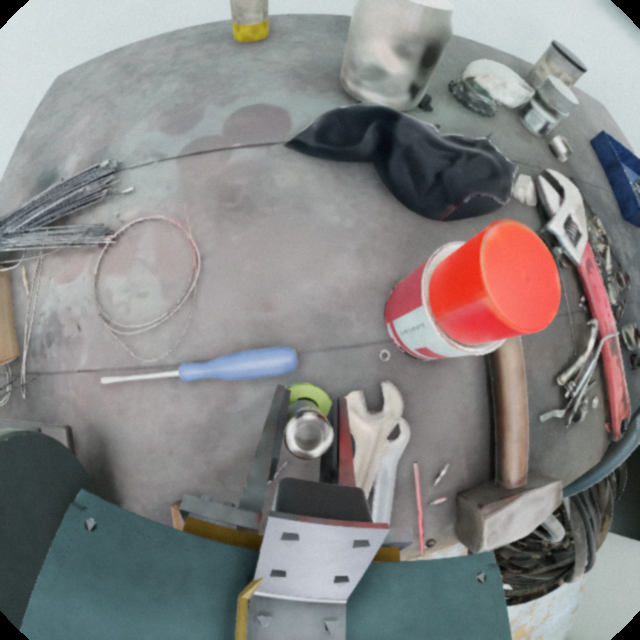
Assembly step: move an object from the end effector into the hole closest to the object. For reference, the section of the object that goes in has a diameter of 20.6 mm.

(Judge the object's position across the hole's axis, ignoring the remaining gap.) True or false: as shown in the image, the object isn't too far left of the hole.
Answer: False

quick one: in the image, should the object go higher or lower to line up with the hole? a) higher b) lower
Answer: b

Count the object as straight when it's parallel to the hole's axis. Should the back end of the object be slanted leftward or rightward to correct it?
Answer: It should be slanted leftward.

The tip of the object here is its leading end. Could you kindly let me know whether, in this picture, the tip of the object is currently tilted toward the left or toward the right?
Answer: The tip is tilted toward the left.

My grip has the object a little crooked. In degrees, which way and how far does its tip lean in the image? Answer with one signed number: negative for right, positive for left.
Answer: 2°

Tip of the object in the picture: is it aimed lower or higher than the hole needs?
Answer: higher

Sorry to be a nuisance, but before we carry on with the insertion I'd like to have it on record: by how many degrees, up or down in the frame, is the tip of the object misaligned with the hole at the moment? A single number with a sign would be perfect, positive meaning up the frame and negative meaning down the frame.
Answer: +3°

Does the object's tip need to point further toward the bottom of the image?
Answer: Yes
